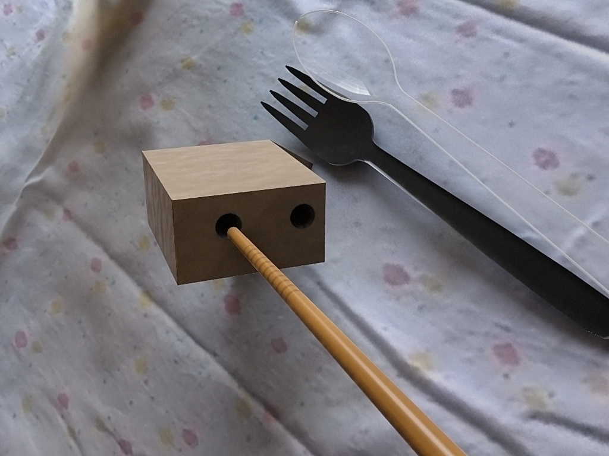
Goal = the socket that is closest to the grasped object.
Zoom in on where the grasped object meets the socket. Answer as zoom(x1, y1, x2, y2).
zoom(200, 170, 300, 270)
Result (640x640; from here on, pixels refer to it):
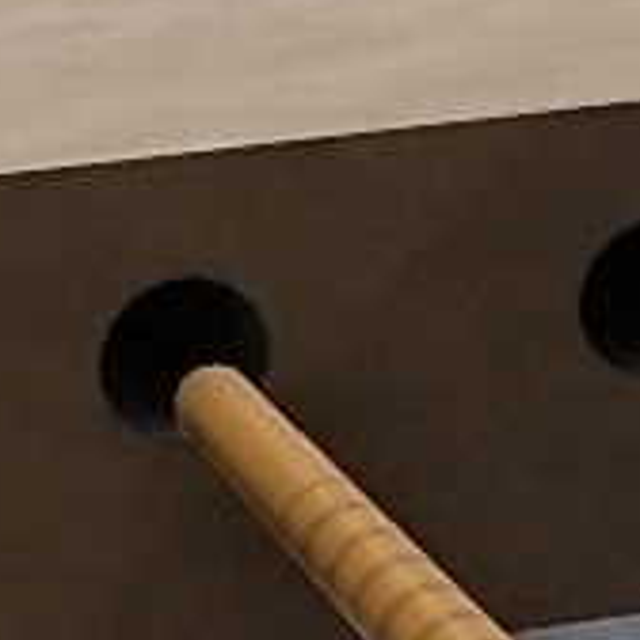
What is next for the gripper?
Tilt the grasped object's back end 6° to the left and 4° toward the top of the picture, pivoting on its leading end. Shift the grasped object 3.0 mm to the right and 4.2 mm toward the bottom of the picture. Then push it straight in.
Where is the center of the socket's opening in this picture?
(184, 359)
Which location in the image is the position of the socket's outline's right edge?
(269, 347)
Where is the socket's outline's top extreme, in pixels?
(180, 277)
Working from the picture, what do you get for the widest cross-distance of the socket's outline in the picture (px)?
175
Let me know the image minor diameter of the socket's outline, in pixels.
155
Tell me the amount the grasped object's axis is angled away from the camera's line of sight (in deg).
33
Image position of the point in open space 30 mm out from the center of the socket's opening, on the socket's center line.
(366, 596)
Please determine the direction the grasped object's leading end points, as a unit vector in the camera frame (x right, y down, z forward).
[-0.46, -0.40, 0.80]
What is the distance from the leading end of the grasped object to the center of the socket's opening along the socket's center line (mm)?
14.3
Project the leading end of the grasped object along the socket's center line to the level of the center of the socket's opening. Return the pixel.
(121, 287)
